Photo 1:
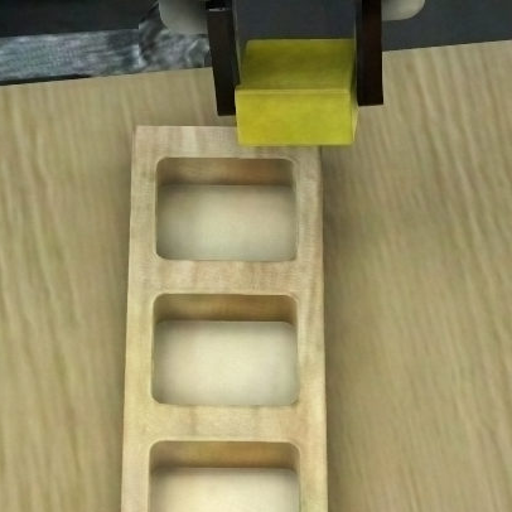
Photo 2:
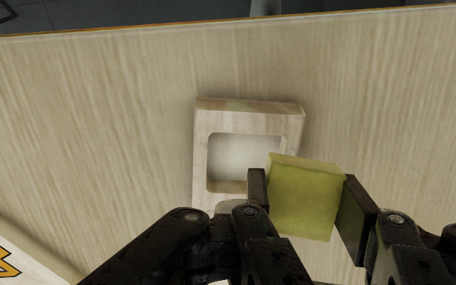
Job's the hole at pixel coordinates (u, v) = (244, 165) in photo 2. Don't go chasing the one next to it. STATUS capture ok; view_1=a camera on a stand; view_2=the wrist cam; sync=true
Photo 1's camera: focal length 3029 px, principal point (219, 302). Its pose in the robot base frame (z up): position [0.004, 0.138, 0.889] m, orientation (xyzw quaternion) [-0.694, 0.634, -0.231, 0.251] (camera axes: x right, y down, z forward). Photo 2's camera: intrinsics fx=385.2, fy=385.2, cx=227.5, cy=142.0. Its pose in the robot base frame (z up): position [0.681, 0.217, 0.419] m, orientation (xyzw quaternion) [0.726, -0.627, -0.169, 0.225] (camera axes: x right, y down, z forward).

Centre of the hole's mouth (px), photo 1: (225, 207)
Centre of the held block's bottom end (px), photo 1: (301, 119)
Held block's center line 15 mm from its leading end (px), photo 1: (297, 71)
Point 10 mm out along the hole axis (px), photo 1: (226, 183)
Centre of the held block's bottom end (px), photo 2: (295, 189)
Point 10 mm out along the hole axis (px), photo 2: (245, 177)
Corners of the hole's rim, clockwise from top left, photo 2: (208, 131), (288, 136), (276, 195), (204, 192)
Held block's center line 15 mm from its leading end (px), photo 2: (300, 202)
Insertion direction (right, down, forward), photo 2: [-0.04, -0.54, 0.84]
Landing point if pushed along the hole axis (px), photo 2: (285, 154)
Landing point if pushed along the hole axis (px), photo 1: (299, 187)
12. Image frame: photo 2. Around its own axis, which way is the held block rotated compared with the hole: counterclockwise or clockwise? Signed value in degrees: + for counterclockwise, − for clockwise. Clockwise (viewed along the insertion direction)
-6
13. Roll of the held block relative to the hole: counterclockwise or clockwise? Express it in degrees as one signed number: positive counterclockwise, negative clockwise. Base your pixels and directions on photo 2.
-6
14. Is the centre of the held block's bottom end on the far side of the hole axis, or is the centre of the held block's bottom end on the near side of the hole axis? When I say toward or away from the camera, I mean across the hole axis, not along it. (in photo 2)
Near side
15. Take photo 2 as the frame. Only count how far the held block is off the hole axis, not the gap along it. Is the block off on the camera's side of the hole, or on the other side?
the camera's side
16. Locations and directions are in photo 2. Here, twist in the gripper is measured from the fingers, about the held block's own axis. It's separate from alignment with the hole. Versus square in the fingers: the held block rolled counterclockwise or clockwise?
Clockwise
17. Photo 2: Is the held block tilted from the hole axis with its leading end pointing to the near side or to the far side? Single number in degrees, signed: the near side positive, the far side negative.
-19
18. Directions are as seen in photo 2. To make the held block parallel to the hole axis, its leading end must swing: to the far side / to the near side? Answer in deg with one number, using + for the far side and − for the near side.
-19
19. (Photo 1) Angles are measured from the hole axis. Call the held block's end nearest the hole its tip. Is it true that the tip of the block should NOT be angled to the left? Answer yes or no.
no
